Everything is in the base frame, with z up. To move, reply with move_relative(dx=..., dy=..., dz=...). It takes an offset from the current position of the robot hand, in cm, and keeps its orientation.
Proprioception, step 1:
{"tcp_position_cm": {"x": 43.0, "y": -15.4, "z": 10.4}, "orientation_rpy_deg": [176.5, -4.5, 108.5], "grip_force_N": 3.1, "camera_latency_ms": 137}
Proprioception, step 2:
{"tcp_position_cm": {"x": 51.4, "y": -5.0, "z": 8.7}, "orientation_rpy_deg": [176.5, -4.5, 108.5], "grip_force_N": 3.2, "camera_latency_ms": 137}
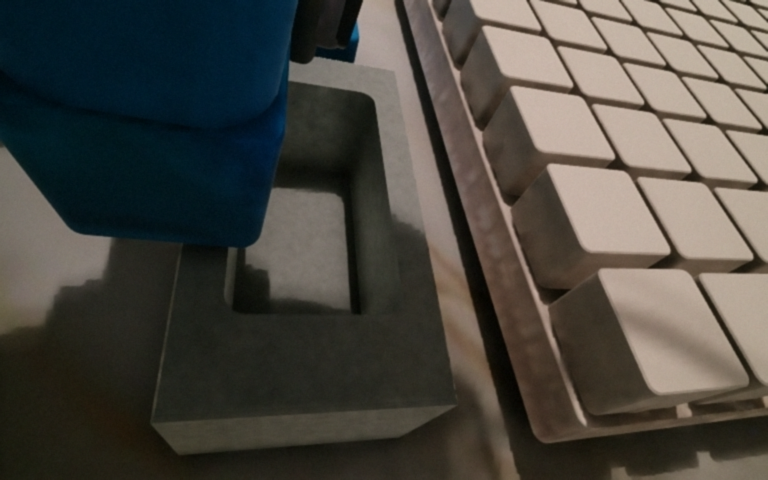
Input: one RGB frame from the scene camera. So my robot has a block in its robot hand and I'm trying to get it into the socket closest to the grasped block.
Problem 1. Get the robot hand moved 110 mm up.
move_relative(dx=0.0, dy=0.0, dz=11.0)

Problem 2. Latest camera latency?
137 ms

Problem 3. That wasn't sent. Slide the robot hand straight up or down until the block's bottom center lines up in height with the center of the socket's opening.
move_relative(dx=0.0, dy=0.0, dz=-1.0)
